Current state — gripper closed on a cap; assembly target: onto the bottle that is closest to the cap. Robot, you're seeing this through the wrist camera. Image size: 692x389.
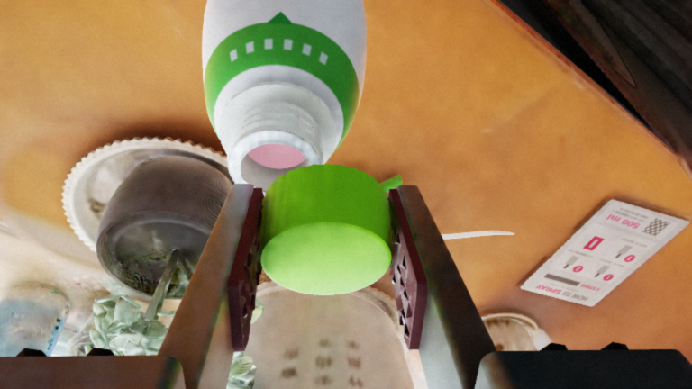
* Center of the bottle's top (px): (274, 168)
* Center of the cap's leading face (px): (325, 208)
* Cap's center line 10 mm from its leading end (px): (326, 240)
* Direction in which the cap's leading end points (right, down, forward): [-0.04, -0.75, 0.66]
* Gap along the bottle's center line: 15.7 mm
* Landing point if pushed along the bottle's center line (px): (325, 168)

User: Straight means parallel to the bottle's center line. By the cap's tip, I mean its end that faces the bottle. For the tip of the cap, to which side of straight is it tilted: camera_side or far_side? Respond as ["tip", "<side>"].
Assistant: ["tip", "camera_side"]

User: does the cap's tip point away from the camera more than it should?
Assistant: no
